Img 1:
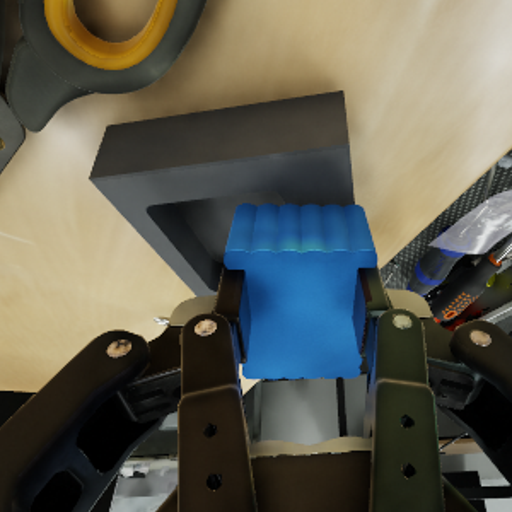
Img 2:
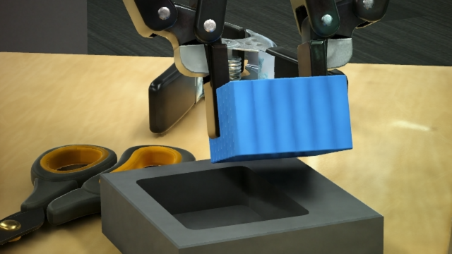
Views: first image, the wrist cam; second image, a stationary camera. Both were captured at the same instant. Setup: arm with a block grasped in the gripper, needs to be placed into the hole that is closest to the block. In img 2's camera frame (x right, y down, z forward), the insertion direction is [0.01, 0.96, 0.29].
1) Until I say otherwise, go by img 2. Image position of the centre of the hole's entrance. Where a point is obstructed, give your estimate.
(220,196)
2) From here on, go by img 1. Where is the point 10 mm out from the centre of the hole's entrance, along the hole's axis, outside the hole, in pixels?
(239,272)
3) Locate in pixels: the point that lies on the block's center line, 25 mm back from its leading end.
(303,318)
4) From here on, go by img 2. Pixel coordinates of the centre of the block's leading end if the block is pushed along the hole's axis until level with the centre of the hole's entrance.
(279,188)
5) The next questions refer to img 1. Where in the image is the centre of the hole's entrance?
(240,252)
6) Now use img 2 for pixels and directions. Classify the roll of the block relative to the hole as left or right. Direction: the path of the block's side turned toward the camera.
Left
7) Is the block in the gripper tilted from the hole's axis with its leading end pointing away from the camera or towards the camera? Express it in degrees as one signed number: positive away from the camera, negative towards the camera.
-20
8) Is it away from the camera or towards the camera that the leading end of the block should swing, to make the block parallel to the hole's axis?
Away
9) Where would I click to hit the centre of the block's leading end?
(279,156)
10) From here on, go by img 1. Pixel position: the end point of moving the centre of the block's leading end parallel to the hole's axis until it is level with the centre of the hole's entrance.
(301,246)
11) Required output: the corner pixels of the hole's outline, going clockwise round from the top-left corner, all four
(141,206), (280,188), (311,284), (213,294)
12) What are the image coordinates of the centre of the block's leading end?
(301,273)
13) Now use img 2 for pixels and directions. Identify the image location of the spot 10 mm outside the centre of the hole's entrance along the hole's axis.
(219,172)
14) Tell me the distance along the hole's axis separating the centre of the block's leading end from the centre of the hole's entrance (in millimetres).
13.4 mm
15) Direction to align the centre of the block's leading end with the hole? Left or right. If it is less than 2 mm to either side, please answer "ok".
Left
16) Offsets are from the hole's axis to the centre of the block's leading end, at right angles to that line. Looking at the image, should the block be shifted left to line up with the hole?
Yes
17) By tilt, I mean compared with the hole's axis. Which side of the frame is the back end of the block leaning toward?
Left
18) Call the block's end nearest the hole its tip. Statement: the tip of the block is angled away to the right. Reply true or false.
true
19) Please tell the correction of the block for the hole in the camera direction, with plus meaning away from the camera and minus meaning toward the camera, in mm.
-9.2 mm
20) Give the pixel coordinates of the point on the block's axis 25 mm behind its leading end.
(275,94)
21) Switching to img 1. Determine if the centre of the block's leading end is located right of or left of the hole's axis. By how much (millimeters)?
Right, 24.9 mm
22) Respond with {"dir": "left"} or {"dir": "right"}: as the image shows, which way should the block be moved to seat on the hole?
{"dir": "left"}
